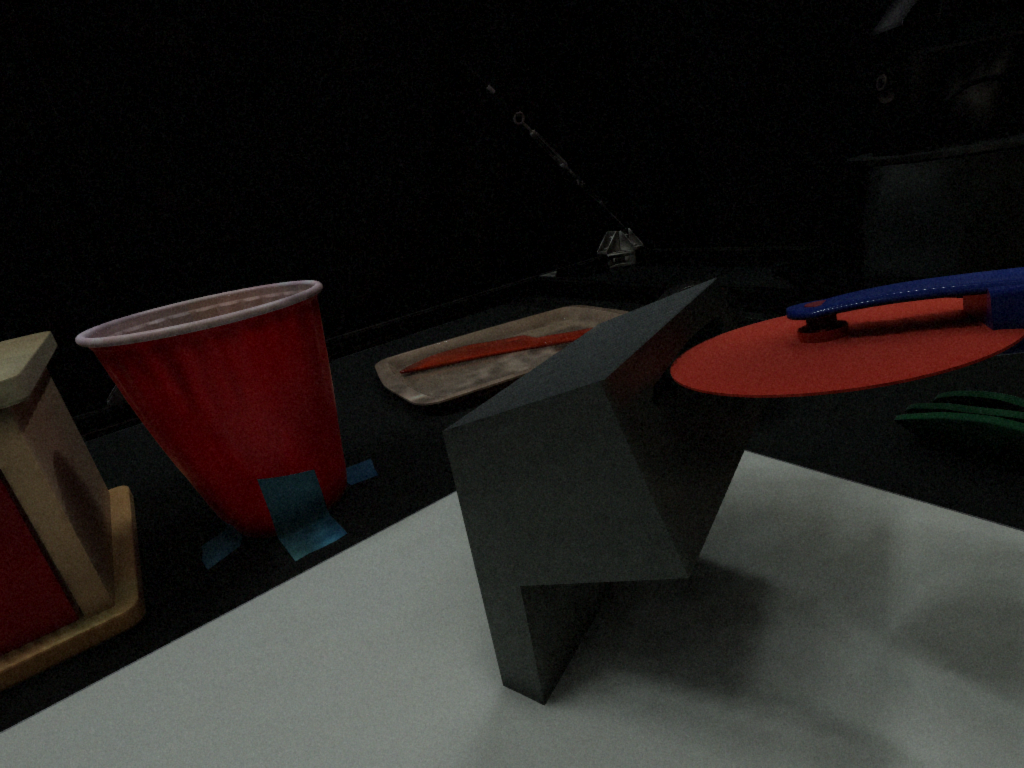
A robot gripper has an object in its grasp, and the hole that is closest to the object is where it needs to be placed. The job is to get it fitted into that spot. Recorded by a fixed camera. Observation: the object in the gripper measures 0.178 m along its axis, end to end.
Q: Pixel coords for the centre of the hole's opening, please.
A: (693, 354)
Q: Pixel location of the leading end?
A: (670, 368)
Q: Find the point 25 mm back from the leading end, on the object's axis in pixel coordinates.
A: (794, 347)
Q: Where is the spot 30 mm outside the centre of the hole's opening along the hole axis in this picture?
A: (823, 313)
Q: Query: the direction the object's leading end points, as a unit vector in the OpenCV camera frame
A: [-0.91, 0.16, 0.39]
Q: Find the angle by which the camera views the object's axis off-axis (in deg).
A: 83°
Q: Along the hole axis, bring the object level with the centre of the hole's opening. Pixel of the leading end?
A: (666, 369)
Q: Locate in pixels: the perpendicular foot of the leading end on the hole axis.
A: (697, 353)
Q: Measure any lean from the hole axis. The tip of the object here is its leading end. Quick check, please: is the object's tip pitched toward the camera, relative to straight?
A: Yes
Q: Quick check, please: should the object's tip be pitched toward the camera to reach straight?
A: No
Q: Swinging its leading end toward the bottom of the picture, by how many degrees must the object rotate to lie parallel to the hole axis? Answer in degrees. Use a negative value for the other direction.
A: 8
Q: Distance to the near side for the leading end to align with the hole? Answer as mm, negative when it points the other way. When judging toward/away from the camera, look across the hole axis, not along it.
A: -18.8
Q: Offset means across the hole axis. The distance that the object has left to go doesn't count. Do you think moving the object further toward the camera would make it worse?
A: Yes
